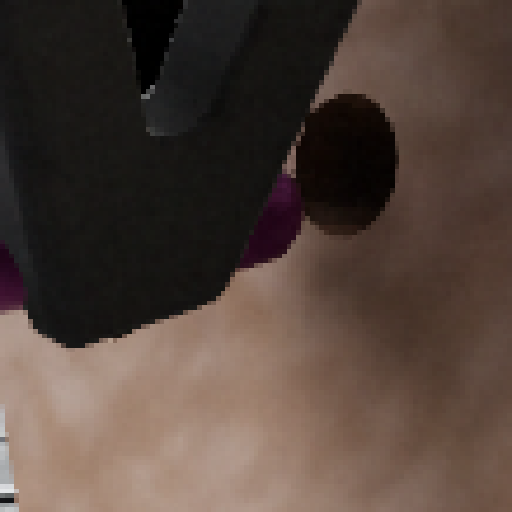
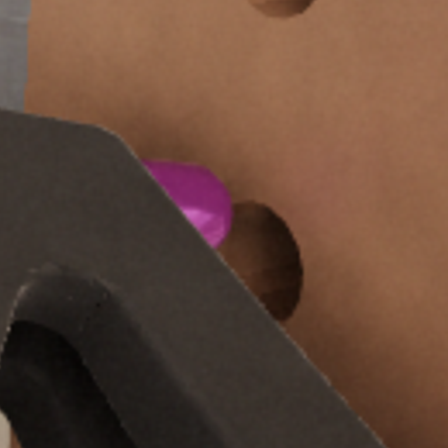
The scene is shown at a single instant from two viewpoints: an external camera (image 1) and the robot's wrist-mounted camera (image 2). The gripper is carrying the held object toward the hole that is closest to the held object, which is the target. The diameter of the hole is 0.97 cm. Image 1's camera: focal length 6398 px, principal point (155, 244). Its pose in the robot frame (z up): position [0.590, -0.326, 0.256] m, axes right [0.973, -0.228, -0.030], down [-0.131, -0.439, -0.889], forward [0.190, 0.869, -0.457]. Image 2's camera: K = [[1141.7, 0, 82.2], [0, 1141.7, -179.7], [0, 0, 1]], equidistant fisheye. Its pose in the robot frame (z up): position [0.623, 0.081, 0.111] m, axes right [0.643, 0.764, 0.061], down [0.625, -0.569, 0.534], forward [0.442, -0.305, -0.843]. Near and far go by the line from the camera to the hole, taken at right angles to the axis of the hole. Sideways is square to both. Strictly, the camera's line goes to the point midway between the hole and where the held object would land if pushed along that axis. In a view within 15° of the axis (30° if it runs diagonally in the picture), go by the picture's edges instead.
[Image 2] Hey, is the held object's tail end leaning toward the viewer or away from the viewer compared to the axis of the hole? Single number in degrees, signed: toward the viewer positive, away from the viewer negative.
-7
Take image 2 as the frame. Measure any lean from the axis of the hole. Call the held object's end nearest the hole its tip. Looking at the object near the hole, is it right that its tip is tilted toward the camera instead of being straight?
Yes
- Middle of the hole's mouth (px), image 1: (345, 164)
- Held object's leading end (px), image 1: (277, 206)
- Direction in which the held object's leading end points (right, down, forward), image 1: [0.75, -0.13, 0.65]
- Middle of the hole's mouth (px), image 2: (254, 265)
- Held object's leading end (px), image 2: (212, 213)
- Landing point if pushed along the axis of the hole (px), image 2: (241, 207)
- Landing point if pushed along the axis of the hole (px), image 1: (307, 209)
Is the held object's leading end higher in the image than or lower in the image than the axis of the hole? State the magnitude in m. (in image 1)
0.0033 m lower
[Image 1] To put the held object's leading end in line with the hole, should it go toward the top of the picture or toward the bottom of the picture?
Up
